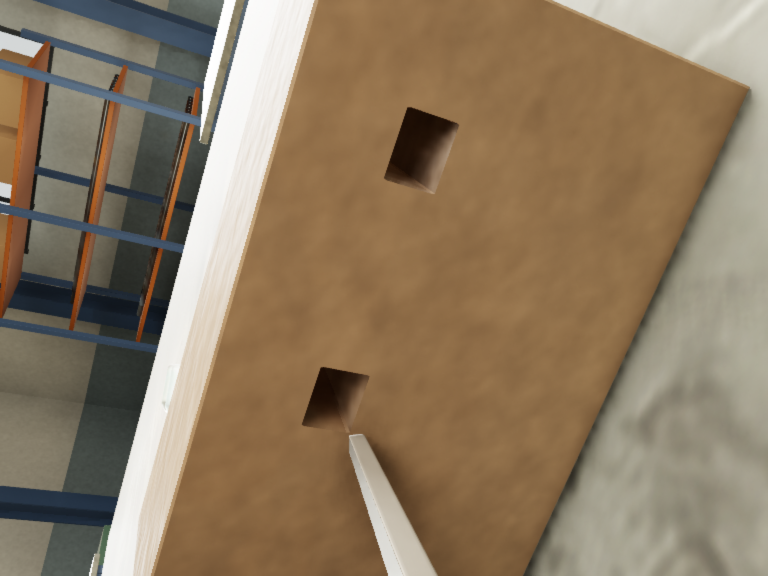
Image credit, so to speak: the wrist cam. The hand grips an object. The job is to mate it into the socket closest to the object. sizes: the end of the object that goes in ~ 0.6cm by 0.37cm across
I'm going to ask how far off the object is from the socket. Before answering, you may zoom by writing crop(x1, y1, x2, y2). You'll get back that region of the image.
crop(260, 286, 550, 576)
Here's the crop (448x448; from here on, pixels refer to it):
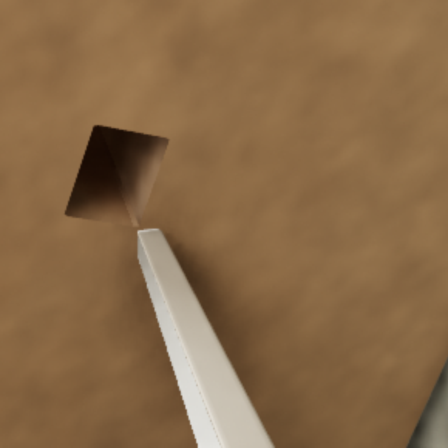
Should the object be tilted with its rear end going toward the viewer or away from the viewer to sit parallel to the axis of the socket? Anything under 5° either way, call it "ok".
ok
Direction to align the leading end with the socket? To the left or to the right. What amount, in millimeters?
left, 0.6 mm
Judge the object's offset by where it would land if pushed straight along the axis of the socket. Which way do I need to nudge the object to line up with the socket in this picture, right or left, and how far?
Left, 0.6 mm
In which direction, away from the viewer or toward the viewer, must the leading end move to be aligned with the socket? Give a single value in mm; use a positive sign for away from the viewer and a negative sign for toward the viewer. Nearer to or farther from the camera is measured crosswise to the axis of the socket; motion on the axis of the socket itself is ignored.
-7.7
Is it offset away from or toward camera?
Away
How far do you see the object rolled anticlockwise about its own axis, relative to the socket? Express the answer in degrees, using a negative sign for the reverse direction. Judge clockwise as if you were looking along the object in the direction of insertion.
17
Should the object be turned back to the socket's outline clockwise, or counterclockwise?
clockwise
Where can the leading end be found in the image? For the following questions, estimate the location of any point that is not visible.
(147, 238)
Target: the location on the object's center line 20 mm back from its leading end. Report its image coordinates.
(200, 367)
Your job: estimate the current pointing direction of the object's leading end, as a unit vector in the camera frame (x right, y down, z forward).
[-0.26, -0.34, 0.90]
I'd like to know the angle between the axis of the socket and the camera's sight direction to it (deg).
32°
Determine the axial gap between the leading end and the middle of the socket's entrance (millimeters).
0.6 mm
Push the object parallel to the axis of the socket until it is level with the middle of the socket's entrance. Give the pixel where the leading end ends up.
(146, 234)
